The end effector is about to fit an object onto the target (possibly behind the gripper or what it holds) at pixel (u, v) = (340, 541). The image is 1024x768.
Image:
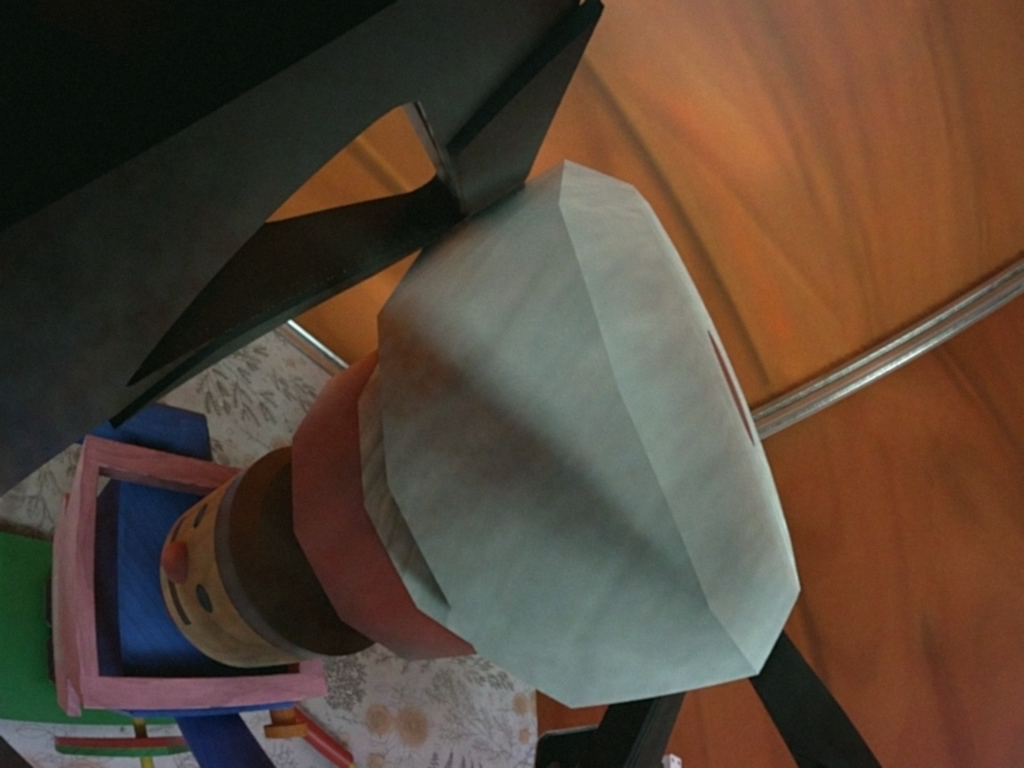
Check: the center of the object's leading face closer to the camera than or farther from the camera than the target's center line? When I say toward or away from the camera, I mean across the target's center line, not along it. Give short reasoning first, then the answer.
Leading end at (415, 508), target at (340, 541)
Gap along the axis ≈ 18.0 mm
Pushed straight on, it lands at (356, 534)
Its miss has a component of 17.3 px farther from the camera
Scale that way ≈ 3.52 px/mm
Offset = 17.3 / 3.52 = 4.9 mm
=> Farther
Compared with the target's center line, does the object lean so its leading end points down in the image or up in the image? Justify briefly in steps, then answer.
Leading end at (415, 508)
50 mm back along its center line: (669, 413)
If it were straight, that would be at (661, 394)
The difference has a component of 20.4 px down in the image
At about 6.8 px/mm, that's 20.4 / 6.8 = 3.0 mm
Its rear end leans asin(3.0 / 50) = 3° that way, so its leading end points up in the image
=> Up
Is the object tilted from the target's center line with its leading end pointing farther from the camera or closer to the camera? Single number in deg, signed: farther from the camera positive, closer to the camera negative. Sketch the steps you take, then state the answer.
Leading end at (415, 508)
50 mm back along its center line: (669, 413)
If it were straight, that would be at (661, 394)
The difference has a component of 0.6 px closer to the camera
At about 1.15 px/mm, that's 0.6 / 1.15 = 0.5 mm
Its rear end leans asin(0.5 / 50) = 1° that way, so its leading end points farther from the camera
=> 1
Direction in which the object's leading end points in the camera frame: [-0.82, 0.38, 0.42]
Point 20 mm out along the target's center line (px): (408, 512)
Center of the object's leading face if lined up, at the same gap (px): (400, 516)
